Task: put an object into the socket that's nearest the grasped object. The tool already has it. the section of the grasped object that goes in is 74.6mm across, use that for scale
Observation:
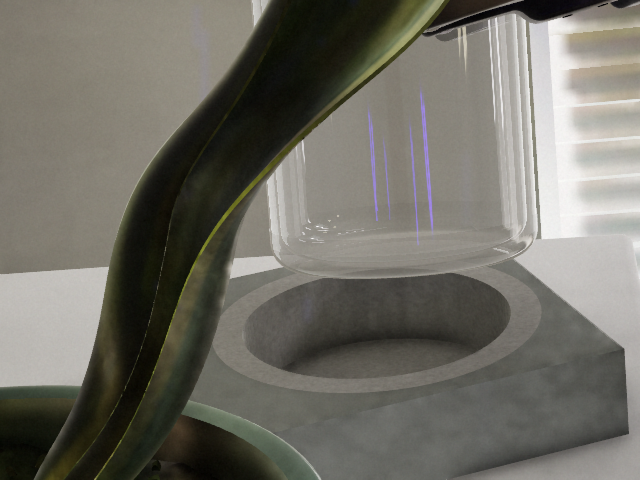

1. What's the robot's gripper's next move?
Swing the object's rear end 13.6° toward the viewer, pivoting on its lower end. Shift the object 9.8 mm to the left and 0.7 mm toward the viewer. Then guide it straight in.
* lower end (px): [405, 260]
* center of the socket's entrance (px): [375, 320]
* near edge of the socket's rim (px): [380, 377]
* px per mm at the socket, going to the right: 3.5
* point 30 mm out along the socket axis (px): [366, 221]
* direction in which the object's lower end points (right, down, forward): [0.07, 0.99, 0.14]
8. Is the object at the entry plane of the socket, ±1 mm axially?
no
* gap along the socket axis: 17.2 mm
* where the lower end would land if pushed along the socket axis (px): [410, 316]
